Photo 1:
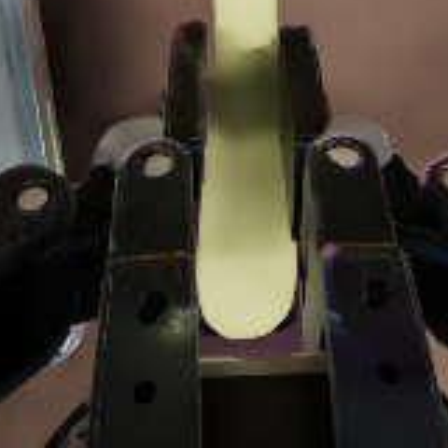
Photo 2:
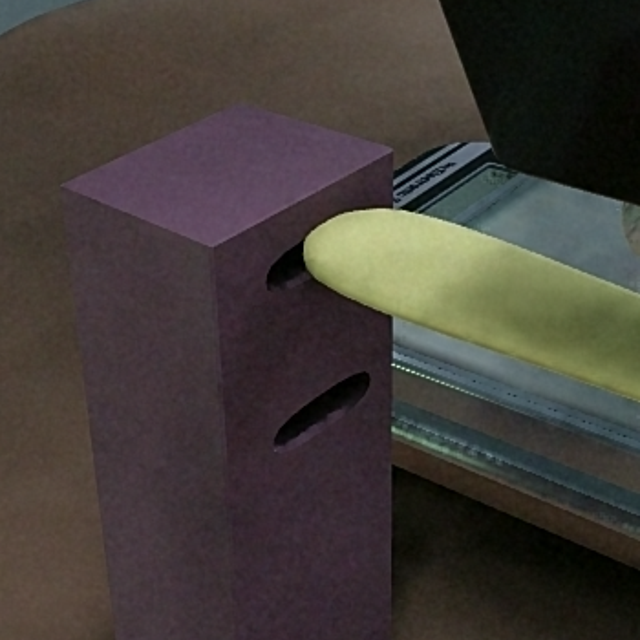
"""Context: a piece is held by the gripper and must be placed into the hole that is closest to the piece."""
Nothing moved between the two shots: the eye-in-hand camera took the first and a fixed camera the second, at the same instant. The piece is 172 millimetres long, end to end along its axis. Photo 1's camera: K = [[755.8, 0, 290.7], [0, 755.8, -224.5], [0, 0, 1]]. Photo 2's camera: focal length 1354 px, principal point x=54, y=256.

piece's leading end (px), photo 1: x=247, y=335
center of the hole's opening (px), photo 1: x=247, y=321
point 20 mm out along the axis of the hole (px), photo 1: x=247, y=252
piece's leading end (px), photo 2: x=320, y=229
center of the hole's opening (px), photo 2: x=319, y=251
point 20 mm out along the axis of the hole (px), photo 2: x=428, y=293
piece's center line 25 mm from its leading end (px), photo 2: x=460, y=282
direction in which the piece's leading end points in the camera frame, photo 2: [-0.64, -0.30, 0.71]
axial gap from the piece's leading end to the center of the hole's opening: 0.1 mm
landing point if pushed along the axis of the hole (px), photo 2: x=319, y=229
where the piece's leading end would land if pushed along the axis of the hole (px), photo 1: x=247, y=335

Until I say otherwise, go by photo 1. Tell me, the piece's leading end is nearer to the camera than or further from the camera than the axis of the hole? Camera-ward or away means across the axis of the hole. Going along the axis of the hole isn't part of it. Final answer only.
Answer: nearer

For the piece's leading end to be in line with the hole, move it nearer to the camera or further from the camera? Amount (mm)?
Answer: further, 3.7 mm

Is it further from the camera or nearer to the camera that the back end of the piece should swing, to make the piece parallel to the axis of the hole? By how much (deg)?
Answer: nearer, 0.4 degrees
